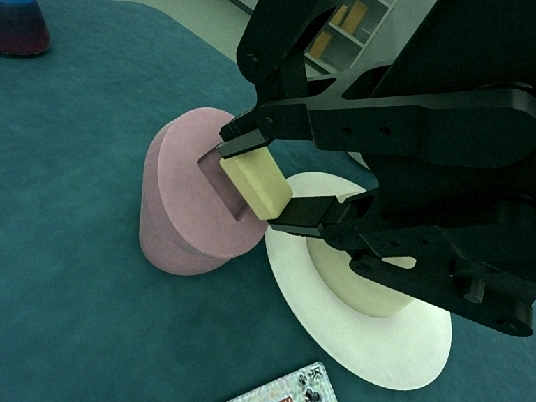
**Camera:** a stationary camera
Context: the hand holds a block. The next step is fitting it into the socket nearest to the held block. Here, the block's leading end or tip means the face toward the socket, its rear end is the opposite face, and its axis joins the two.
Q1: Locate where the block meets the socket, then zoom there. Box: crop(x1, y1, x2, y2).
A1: crop(150, 80, 300, 230)
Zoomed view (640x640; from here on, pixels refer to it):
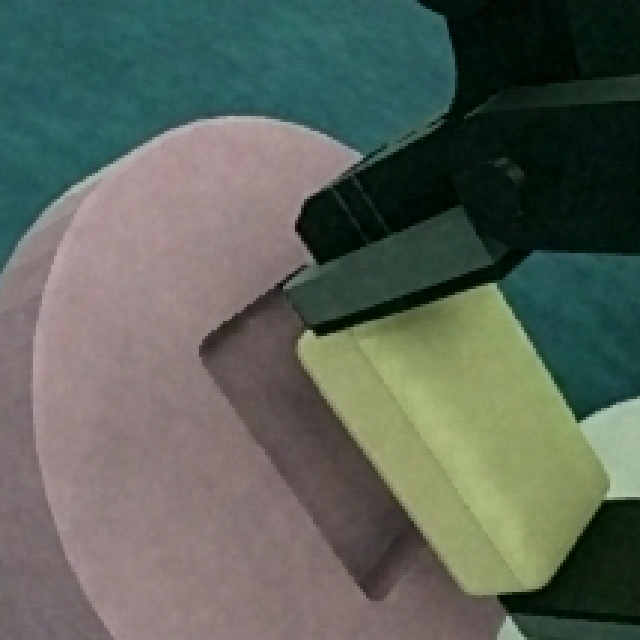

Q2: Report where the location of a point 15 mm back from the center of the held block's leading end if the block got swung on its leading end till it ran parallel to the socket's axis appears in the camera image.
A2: [513, 414]

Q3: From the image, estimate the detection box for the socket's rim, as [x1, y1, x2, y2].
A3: [192, 252, 460, 614]

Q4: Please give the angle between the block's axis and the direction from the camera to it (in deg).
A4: 45°

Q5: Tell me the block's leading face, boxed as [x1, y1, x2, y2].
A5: [282, 257, 540, 606]

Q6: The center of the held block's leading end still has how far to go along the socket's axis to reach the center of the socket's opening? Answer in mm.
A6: 15 mm

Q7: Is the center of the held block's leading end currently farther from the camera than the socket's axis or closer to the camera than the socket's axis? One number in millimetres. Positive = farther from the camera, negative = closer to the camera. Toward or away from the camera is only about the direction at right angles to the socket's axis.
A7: +1

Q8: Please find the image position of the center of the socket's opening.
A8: [344, 434]

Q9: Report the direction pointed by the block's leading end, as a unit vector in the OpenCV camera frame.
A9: [-0.73, 0.13, 0.67]

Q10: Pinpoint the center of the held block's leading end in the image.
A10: [426, 433]

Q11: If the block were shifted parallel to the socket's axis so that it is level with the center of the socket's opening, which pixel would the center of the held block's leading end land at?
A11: [353, 449]

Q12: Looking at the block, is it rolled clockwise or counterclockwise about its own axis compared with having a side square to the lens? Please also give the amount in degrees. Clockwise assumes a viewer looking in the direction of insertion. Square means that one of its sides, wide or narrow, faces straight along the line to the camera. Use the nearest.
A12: counterclockwise, 26°

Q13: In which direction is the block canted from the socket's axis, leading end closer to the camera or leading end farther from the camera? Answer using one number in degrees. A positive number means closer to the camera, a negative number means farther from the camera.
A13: -4

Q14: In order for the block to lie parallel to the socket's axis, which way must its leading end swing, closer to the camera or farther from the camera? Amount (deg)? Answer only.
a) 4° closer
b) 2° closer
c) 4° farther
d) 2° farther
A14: a

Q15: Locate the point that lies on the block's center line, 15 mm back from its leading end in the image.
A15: [507, 412]
